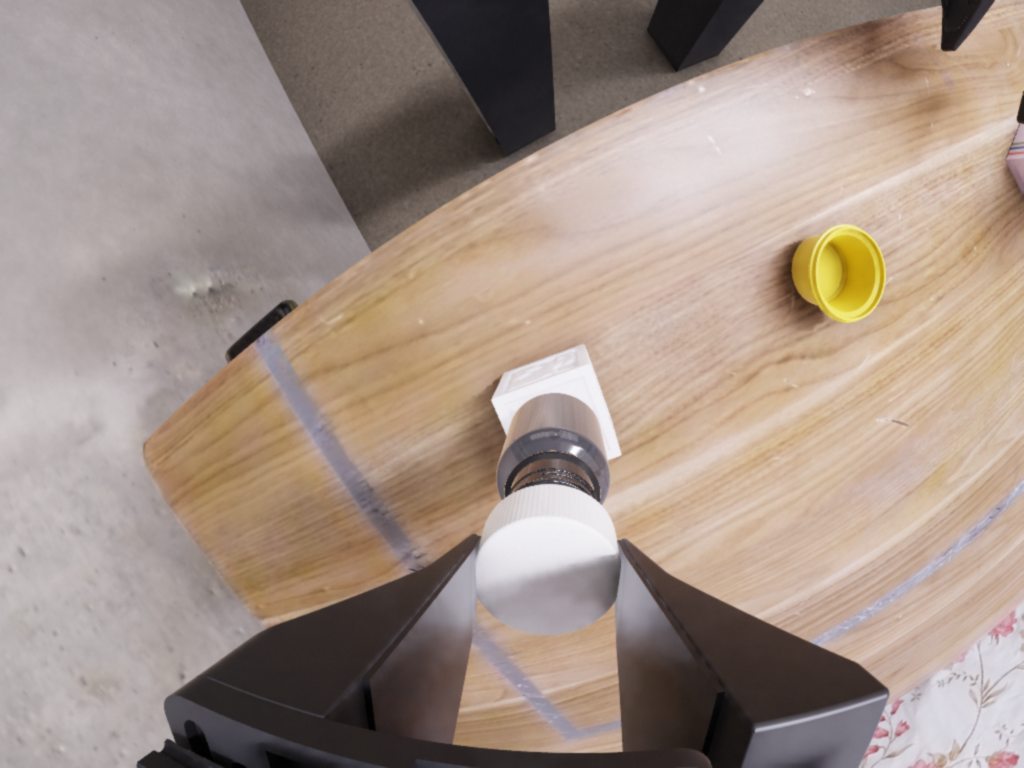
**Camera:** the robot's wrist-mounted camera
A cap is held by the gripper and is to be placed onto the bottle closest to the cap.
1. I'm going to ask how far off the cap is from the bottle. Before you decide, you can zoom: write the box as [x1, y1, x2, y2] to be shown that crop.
[390, 340, 680, 630]
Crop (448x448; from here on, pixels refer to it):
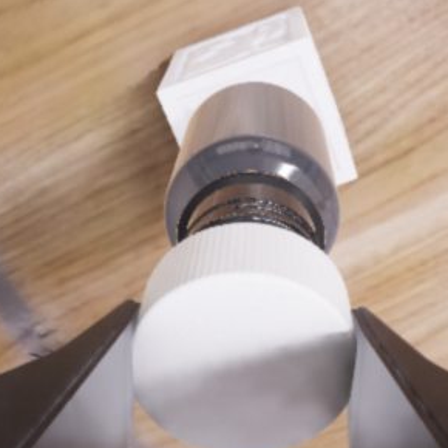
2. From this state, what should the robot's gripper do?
Swing the cap's rear end 4° to the far side, pivoting on its leading end. Move the cap 1.17 cm to the far side. Then push it straight on.
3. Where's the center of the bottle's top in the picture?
(248, 279)
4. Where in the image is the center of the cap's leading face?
(245, 314)
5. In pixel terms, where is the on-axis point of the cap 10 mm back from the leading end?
(244, 345)
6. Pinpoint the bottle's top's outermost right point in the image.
(323, 282)
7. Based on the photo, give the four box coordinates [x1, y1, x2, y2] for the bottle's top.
[175, 215, 322, 337]
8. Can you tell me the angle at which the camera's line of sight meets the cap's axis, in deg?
32
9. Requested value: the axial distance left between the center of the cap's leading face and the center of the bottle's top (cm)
2.94
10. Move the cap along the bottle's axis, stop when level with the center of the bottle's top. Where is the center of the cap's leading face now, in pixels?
(249, 235)
